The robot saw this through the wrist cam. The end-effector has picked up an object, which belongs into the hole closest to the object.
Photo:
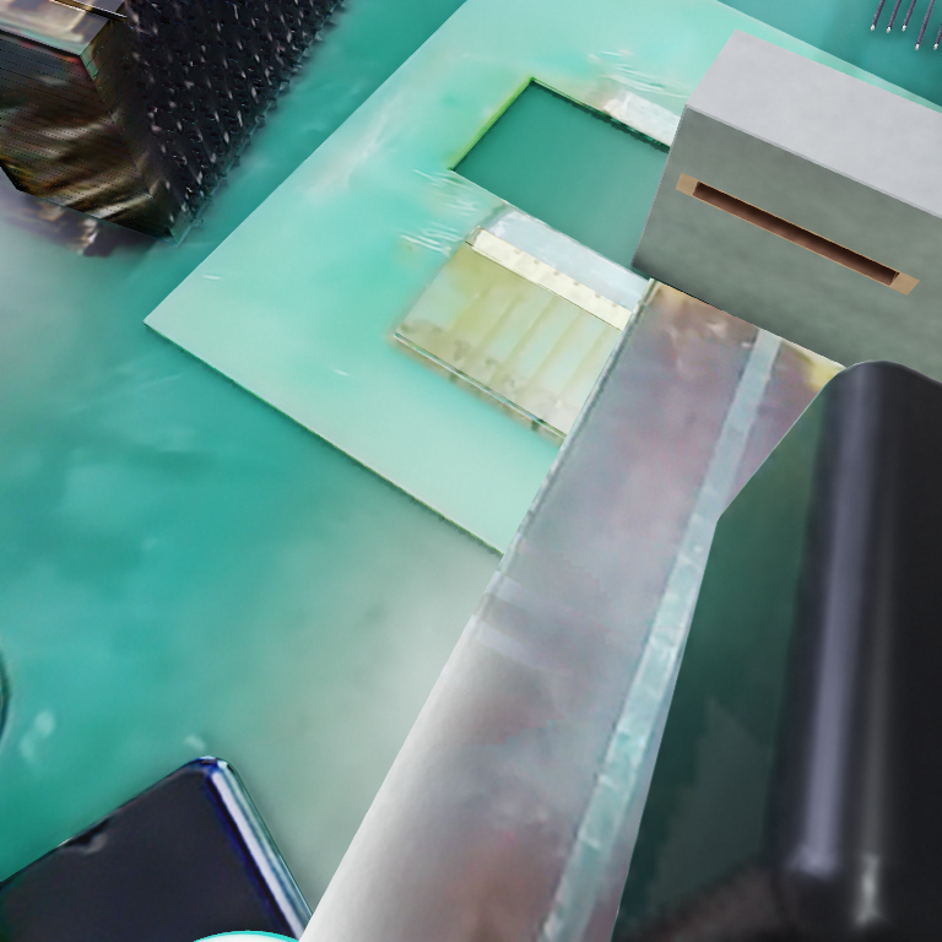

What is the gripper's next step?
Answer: Swing the object's back end 4° left and 11° away from the camera, pivoting on its leading end. Twist it 3° counterclockwise, as seen from its back end. Move the object 2.5 mm left and 6.4 mm away from the camera. Then guide it straight in.

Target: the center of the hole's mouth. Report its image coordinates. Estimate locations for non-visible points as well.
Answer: (792, 232)

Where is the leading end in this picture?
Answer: (751, 326)

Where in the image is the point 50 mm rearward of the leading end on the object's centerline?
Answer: (708, 436)

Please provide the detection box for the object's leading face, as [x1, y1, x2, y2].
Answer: [648, 275, 858, 378]

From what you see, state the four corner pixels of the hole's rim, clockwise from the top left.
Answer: (698, 181), (900, 273), (889, 285), (692, 195)

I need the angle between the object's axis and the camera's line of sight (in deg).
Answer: 39°

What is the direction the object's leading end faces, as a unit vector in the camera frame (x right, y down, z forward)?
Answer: [0.43, -0.71, 0.55]

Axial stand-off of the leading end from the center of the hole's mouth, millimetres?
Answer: 48.9 mm

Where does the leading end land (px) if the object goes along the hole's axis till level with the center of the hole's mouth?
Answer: (806, 222)
